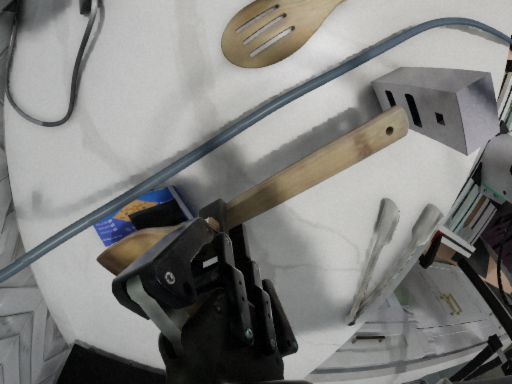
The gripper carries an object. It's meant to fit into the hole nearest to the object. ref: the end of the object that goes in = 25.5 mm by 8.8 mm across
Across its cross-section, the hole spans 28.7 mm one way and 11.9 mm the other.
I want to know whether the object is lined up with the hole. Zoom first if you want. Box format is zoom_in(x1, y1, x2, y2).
zoom_in(290, 20, 470, 200)
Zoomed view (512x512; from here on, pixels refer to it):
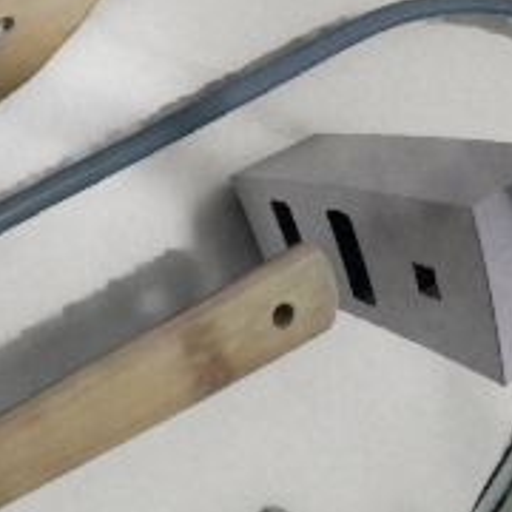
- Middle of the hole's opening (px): (352, 258)
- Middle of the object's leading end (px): (328, 277)
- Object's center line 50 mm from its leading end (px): (178, 361)
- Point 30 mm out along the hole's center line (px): (269, 304)
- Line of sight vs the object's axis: 63°
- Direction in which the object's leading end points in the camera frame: [0.86, -0.47, -0.21]
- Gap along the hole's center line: 11.5 mm
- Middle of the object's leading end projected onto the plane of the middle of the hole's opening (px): (359, 259)

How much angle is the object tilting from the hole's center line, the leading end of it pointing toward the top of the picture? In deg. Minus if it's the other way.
0

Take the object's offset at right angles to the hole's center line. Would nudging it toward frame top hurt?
No

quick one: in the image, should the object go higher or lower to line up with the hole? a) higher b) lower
a

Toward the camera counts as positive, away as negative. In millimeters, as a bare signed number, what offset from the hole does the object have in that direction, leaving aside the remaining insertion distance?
3.4

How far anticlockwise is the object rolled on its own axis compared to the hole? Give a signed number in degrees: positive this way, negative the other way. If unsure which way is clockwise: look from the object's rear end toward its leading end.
-13

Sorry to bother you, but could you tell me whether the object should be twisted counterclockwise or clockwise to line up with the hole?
Counterclockwise
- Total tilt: 1°
